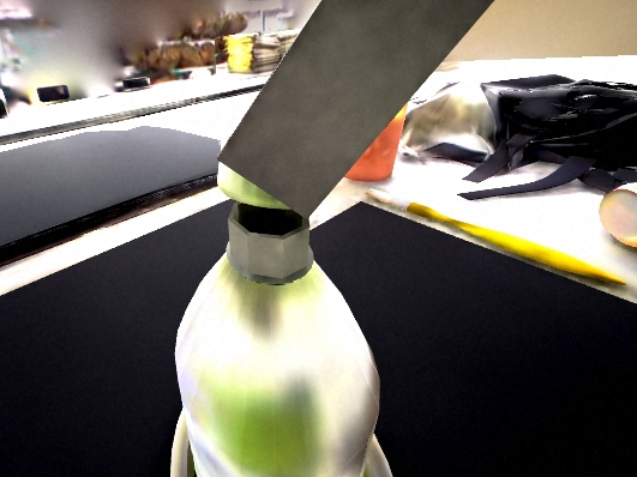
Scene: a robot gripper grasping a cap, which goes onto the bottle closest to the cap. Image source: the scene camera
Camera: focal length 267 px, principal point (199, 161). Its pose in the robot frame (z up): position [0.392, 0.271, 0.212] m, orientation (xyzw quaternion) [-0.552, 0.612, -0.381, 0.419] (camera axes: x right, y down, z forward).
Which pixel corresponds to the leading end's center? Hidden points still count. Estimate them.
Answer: (265, 193)
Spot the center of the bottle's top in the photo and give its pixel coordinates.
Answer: (268, 214)
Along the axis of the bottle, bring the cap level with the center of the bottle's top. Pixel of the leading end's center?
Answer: (265, 209)
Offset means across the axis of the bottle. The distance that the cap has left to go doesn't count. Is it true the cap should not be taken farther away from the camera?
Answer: Yes
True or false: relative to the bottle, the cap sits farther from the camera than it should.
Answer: True
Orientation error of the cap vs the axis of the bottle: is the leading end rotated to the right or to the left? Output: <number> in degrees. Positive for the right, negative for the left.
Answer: -6
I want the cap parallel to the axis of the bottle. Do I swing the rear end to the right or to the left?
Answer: Left
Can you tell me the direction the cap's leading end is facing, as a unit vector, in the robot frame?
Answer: [-0.19, 0.16, -0.97]
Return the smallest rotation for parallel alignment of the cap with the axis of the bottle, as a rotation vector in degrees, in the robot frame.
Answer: [-9, -11, 0]
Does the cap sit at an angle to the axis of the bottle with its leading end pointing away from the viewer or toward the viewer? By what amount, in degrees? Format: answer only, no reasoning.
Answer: Toward, 13 degrees
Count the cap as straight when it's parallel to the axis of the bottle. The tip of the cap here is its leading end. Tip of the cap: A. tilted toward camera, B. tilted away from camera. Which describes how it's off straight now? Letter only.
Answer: A
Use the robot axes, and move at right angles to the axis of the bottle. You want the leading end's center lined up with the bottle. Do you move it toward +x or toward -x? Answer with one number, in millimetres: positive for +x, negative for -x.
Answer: -3
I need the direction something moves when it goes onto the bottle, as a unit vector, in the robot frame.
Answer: [0.00, 0.00, -1.00]
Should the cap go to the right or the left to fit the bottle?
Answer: It should go to the right.
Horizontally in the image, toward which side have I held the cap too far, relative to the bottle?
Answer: The left.
